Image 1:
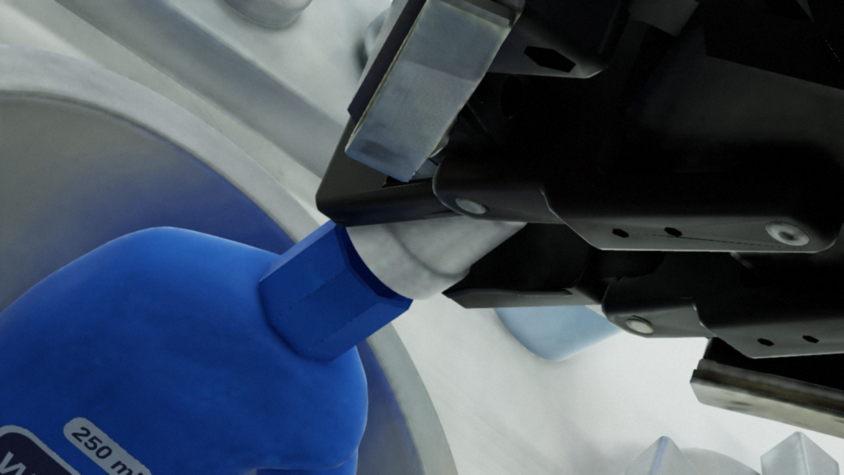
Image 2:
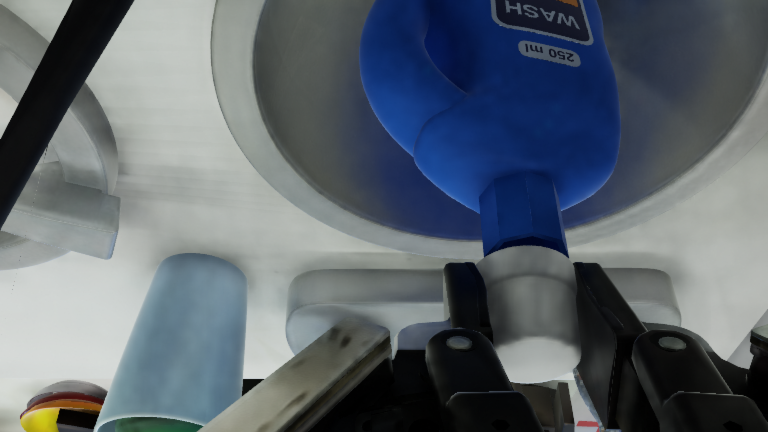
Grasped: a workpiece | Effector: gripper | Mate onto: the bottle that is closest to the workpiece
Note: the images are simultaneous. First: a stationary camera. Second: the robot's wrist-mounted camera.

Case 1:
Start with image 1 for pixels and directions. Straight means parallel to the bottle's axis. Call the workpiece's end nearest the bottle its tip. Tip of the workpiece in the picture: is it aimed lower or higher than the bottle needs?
higher

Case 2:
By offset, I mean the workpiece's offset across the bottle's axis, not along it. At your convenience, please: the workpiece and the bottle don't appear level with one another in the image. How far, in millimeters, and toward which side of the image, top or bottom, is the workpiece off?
Toward the top, 2 mm

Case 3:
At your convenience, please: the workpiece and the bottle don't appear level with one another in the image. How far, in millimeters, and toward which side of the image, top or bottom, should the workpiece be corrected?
Toward the bottom, 2 mm

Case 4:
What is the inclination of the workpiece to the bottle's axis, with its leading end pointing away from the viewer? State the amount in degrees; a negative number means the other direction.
1

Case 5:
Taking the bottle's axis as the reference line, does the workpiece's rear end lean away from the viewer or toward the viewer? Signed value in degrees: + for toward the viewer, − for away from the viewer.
1

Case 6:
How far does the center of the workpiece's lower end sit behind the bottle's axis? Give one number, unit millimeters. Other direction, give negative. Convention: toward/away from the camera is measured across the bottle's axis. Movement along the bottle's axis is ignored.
4

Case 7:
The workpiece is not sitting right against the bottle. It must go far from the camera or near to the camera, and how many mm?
Near to the camera, by 4 mm.

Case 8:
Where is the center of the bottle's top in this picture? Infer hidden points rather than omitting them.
(378, 257)

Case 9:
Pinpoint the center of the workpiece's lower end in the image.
(393, 234)

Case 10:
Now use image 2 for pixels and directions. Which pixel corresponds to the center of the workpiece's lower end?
(521, 277)

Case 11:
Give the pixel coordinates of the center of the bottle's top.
(526, 257)

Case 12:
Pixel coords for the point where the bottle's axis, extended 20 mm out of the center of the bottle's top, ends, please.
(536, 331)

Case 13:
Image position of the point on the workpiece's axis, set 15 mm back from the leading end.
(528, 331)

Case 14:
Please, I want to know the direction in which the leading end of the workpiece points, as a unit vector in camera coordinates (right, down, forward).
[0.02, -0.76, 0.65]

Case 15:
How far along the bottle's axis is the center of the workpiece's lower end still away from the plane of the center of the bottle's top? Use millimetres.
3 mm

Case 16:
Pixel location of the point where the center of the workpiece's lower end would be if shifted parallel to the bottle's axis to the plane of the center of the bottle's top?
(520, 268)

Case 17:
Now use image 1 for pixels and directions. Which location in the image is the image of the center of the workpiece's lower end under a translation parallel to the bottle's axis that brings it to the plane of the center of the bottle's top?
(381, 242)
